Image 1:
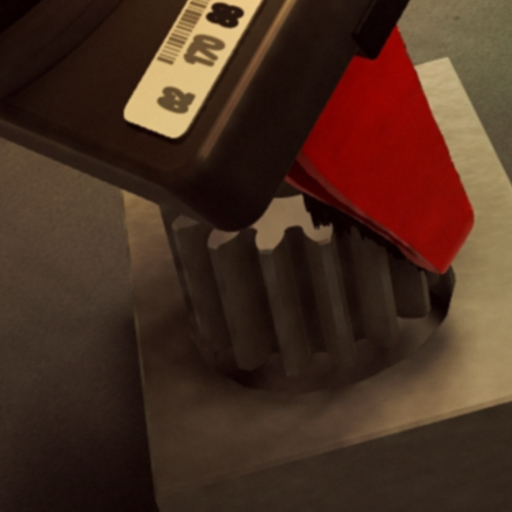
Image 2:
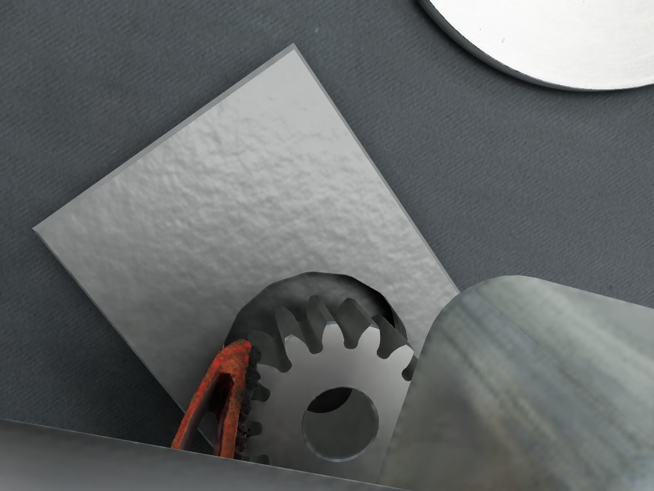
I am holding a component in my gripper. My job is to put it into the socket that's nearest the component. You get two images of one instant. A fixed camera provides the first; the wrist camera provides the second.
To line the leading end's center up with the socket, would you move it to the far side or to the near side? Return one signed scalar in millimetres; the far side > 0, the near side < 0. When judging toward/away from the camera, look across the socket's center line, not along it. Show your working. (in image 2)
Image 2: leading end at [322, 382], socket at [317, 364]
Image 1: leading end at [313, 291], socket at [321, 296]
Let g be the gap along the axis, d the offset away from image 2's camera, and s the offset to the right in image 2
s ≈ -0.1 mm
In image 2 it looks 4.2 mm out along the axis: 0.37 g + 0.93 d = 4.2
In image 1 it looks 1.1 mm out along the axis: 0.77 g - 0.6 d - 0.21 s = 1.1
Solving: g = 3.8 mm, d = 3.0 mm
=> -3.0
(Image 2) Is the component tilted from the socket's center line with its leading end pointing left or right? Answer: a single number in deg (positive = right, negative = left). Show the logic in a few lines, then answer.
Leading end at [322, 382]
20 mm back along its center line: [336, 414]
If it were straight, that would be at [333, 418]
The difference has a component of 4.2 px right
At about 4.81 px/mm, that's 4.2 / 4.81 = 0.9 mm
Its rear end leans asin(0.9 / 20) = 3° that way, so its leading end points left
=> -3
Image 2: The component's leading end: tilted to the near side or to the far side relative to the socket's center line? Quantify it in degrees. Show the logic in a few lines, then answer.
If it were straight, the component would be seen about 23° from end-on
It's seen about 21° from end-on
Its rear end leans 23 - 21 = 2° to the near side, so its leading end points to the far side
=> far side, 2°
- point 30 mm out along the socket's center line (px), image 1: [282, 155]
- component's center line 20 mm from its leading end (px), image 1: [293, 195]
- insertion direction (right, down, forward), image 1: [0.21, 0.77, 0.60]
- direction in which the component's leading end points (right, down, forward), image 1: [0.16, 0.79, 0.59]
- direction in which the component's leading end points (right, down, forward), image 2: [-0.15, -0.14, 0.98]
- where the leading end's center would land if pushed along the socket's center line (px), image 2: [320, 376]
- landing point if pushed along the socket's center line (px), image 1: [317, 308]
